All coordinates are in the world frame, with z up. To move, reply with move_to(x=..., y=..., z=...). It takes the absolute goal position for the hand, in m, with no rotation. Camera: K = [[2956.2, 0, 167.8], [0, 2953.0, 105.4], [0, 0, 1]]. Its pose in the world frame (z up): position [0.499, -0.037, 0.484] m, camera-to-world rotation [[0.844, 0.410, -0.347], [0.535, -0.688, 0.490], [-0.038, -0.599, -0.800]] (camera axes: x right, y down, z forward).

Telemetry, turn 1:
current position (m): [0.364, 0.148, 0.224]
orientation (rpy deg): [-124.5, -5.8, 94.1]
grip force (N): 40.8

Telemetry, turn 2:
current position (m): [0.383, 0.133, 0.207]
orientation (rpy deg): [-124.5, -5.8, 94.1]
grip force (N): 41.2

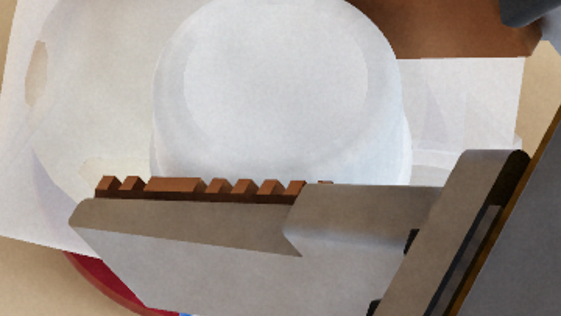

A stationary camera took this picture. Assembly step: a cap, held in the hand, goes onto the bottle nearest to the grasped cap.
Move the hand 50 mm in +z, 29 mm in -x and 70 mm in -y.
move_to(x=0.354, y=0.063, z=0.257)
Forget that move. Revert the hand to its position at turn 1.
move_to(x=0.364, y=0.148, z=0.224)
